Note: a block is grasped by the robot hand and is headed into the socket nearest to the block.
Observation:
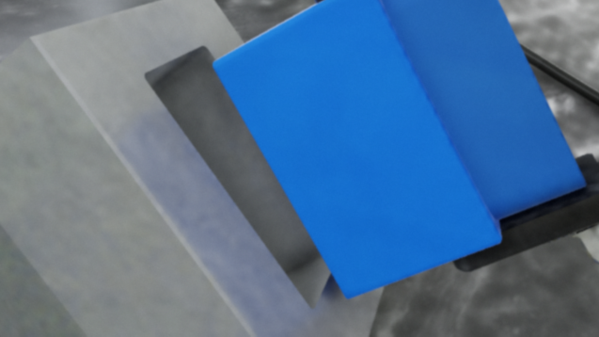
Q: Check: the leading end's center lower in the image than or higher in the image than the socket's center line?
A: lower
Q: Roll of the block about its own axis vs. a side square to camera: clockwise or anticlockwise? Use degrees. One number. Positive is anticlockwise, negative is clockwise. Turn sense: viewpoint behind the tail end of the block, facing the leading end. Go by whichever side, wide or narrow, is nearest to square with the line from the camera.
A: 13
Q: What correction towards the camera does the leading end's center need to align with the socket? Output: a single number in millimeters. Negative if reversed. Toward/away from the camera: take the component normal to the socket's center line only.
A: 7.6
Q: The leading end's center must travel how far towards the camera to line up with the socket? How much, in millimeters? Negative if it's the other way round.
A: 7.6
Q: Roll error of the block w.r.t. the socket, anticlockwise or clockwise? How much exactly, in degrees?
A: 1° anticlockwise
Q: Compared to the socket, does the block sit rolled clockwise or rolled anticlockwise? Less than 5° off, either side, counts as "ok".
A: ok
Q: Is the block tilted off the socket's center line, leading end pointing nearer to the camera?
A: yes
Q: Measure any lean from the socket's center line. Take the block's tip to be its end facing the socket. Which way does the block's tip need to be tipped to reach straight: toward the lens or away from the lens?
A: Away from the lens, by 4°.
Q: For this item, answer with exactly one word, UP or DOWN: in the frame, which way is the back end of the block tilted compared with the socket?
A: DOWN
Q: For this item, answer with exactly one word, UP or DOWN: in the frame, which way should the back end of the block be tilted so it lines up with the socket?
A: UP
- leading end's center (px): (297, 162)
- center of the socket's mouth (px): (255, 168)
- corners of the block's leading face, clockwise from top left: (210, 63), (252, 38), (365, 240), (347, 302)
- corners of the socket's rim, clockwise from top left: (142, 74), (204, 44), (344, 243), (313, 311)
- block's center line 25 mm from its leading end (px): (387, 120)
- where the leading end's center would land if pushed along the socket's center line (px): (276, 175)
